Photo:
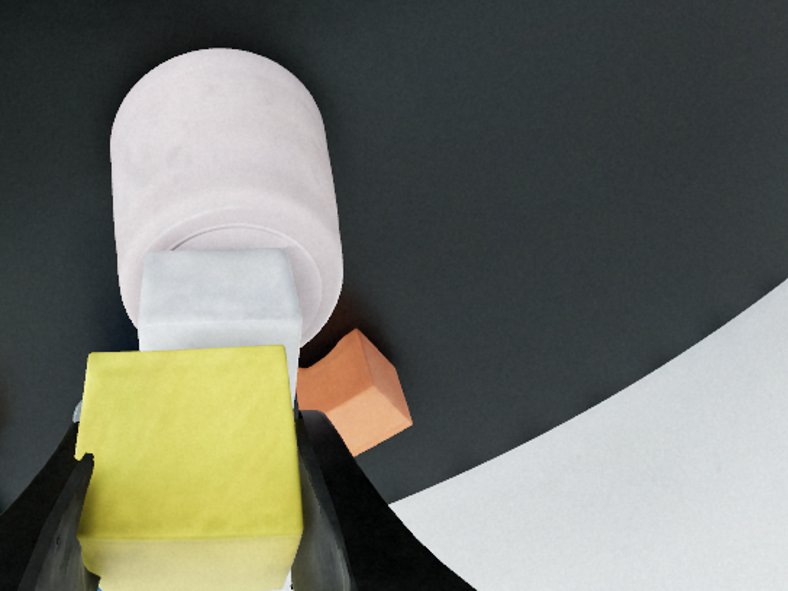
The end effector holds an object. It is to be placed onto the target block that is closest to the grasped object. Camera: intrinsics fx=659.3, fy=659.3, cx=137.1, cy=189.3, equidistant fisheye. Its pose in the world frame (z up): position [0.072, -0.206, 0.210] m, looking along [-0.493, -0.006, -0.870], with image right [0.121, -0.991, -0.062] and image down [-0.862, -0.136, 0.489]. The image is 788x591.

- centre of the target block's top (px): (220, 379)
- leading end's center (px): (190, 398)
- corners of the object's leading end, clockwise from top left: (86, 348), (286, 341), (275, 437), (114, 441)
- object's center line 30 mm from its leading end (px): (188, 547)
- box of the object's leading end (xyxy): [86, 341, 286, 441]
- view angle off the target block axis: 46°
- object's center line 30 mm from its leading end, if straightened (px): (189, 532)
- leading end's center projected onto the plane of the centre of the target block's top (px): (190, 353)
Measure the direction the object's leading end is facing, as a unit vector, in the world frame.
[0.19, 0.03, -0.98]
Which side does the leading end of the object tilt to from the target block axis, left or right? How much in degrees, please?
right, 1°
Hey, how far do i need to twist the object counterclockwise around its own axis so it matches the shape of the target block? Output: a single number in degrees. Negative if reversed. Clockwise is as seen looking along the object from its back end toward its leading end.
-1
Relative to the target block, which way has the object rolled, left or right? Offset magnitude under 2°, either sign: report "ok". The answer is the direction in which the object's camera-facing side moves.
ok
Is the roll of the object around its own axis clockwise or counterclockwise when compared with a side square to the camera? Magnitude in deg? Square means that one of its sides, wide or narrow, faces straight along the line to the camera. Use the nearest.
counterclockwise, 3°
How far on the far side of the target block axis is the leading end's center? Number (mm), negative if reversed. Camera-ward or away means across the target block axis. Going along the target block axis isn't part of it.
-8.1
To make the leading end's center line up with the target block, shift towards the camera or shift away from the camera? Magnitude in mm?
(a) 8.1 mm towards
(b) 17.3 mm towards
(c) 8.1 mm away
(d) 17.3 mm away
c
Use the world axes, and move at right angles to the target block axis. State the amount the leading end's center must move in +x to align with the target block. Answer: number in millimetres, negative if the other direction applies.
-6.6
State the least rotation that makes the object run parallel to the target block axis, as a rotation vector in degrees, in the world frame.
[-2, 11, 0]
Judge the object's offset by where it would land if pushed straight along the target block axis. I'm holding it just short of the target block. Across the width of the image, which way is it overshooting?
To the left.
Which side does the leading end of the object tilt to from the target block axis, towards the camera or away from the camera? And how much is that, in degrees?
towards, 11°
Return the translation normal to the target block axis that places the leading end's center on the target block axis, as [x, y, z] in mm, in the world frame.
[-6.6, -7.7, 0.0]
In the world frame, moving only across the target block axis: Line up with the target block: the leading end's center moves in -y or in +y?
-y
